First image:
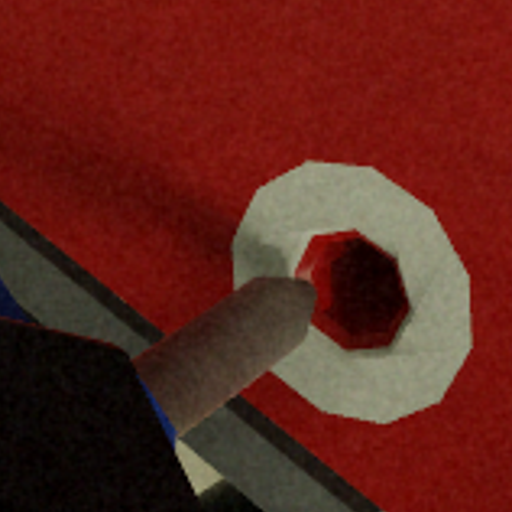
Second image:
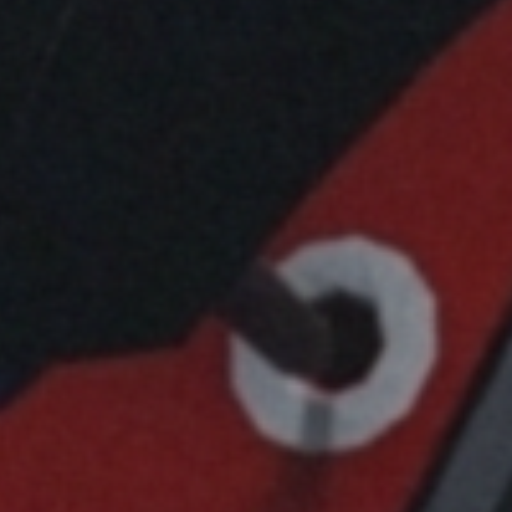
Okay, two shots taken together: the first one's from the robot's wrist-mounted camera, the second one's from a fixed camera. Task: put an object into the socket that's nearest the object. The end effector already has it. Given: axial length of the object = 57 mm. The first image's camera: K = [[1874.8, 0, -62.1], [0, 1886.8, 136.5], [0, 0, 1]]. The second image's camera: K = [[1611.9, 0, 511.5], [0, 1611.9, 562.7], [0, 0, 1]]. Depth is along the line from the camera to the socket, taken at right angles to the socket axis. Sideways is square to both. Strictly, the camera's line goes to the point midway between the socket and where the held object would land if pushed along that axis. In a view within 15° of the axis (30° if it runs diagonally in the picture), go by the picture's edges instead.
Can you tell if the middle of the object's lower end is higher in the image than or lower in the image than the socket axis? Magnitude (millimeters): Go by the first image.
higher, 1.7 mm
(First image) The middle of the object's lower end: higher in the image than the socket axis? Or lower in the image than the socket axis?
higher
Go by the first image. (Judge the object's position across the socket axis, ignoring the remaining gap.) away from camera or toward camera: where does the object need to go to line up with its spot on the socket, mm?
toward camera, 2.0 mm
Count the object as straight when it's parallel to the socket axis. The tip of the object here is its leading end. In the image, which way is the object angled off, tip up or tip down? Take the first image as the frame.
Tip up
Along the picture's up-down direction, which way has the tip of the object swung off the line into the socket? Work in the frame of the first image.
Upward
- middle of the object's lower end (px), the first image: [305, 291]
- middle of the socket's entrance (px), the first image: [346, 293]
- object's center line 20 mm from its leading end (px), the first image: [163, 392]
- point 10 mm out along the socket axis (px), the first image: [275, 335]
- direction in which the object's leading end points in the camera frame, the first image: [0.62, -0.28, 0.73]
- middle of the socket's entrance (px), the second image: [332, 344]
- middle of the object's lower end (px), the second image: [322, 365]
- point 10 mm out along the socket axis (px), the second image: [284, 305]
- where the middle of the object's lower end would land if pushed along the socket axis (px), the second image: [329, 371]
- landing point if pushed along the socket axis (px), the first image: [316, 284]
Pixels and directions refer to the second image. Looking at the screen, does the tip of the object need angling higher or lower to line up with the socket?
Higher
